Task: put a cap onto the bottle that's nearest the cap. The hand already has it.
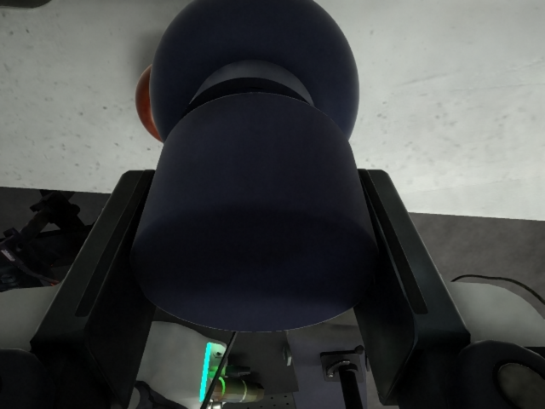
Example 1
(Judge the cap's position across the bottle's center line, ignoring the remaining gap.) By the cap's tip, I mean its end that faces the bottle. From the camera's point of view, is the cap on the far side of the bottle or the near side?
The far side
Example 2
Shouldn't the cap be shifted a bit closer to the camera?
Yes
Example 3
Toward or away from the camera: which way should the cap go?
Toward the camera
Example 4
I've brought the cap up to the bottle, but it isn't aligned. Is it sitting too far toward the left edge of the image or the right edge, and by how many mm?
The right edge, 1.9 mm
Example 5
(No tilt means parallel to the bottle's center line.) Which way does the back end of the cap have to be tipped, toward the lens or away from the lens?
Toward the lens
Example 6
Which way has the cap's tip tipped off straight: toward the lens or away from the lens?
Toward the lens, by 15.9°.
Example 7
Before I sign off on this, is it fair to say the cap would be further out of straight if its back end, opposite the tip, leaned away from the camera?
Yes
